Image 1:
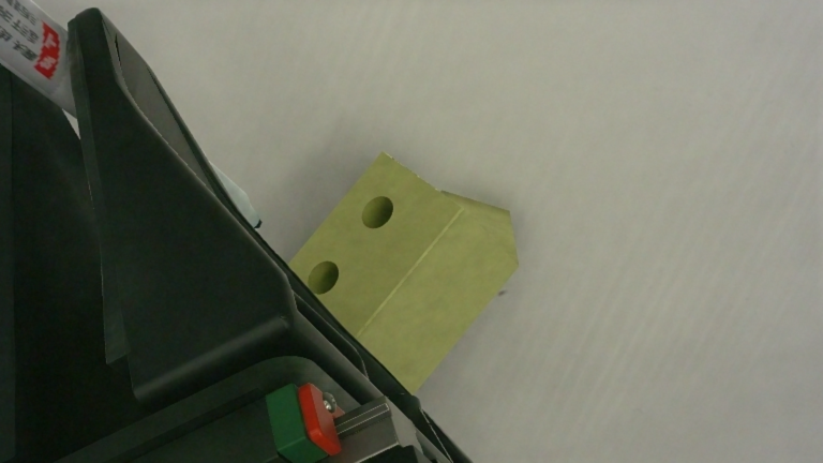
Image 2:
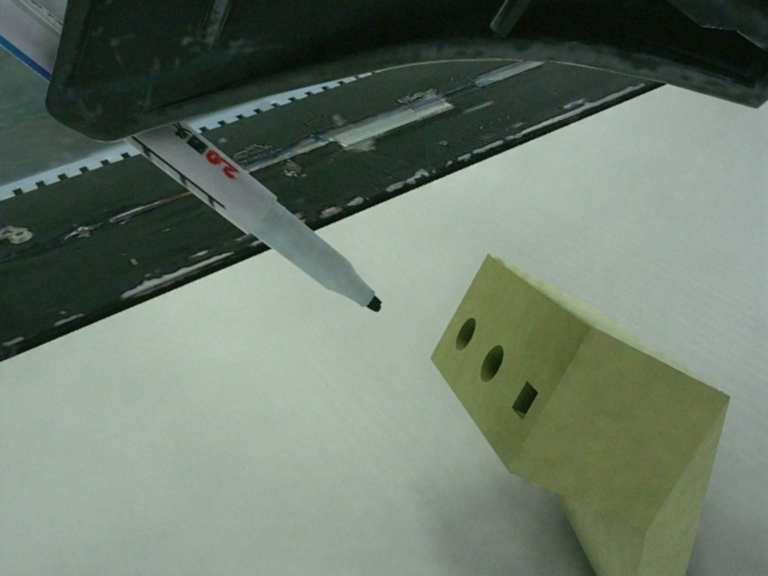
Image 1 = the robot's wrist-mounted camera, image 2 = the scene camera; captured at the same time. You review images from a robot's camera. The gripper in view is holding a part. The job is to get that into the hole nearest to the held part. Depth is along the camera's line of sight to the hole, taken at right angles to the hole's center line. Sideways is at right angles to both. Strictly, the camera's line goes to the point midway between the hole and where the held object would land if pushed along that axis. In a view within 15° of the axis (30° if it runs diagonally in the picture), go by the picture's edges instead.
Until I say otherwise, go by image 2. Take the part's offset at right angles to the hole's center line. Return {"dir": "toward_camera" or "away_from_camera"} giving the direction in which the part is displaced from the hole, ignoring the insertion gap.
{"dir": "away_from_camera"}
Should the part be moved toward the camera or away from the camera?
toward the camera
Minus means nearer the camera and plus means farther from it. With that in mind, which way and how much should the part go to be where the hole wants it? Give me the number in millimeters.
-1 mm
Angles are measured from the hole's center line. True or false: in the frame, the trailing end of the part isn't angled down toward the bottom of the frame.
True
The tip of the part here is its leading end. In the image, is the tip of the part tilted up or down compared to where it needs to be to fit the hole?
down
